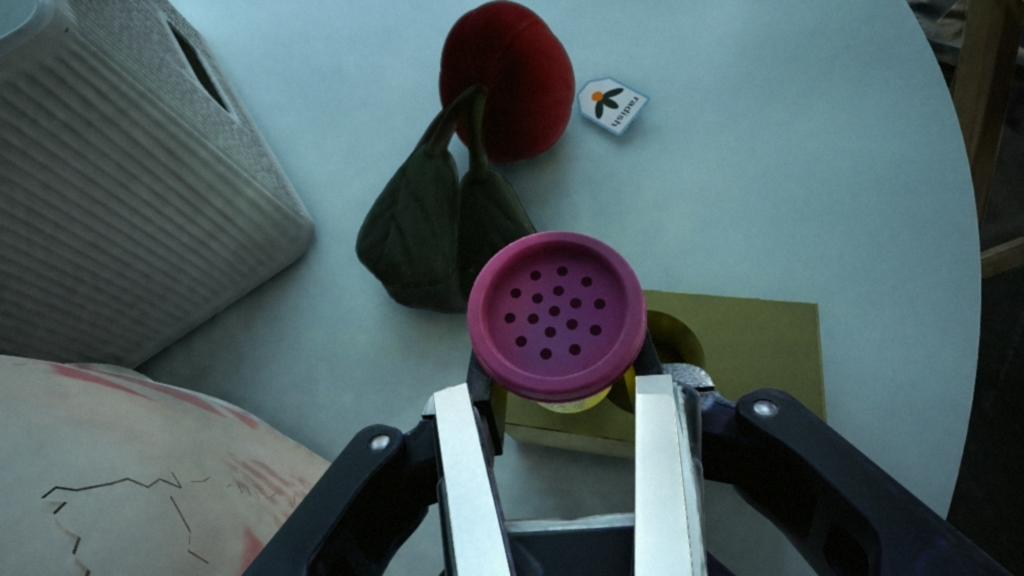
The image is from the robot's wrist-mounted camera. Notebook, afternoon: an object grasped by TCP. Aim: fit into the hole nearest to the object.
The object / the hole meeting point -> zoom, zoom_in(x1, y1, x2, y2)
zoom_in(330, 96, 810, 576)
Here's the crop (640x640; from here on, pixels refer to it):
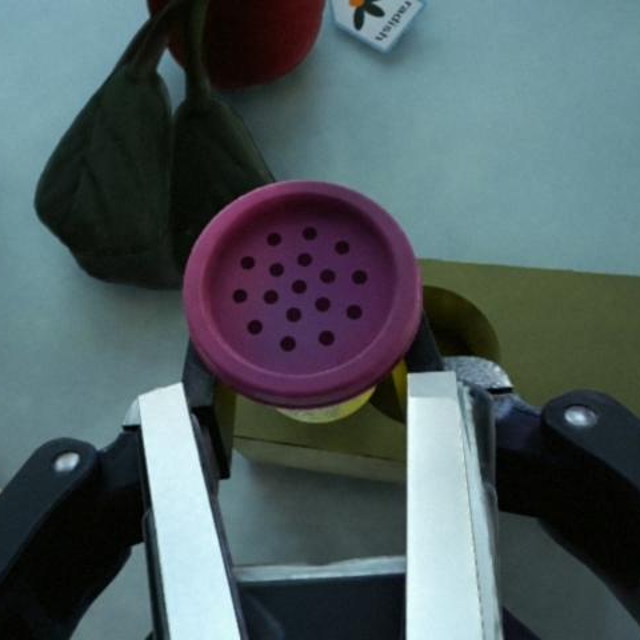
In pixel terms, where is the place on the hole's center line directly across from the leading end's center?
x=426, y=339
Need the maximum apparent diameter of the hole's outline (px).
154
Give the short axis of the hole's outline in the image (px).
141
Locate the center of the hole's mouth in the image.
x=423, y=353
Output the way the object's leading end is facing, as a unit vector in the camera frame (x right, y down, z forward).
[0.17, 0.43, 0.89]
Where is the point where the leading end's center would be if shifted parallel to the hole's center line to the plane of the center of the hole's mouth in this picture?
x=319, y=369
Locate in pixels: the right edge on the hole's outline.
x=501, y=355
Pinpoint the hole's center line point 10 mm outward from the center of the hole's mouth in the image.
x=425, y=343
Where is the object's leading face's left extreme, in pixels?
x=251, y=356
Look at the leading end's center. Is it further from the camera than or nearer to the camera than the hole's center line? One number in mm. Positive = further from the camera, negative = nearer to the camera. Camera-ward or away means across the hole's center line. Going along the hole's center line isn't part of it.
-5.8
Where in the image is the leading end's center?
x=316, y=357
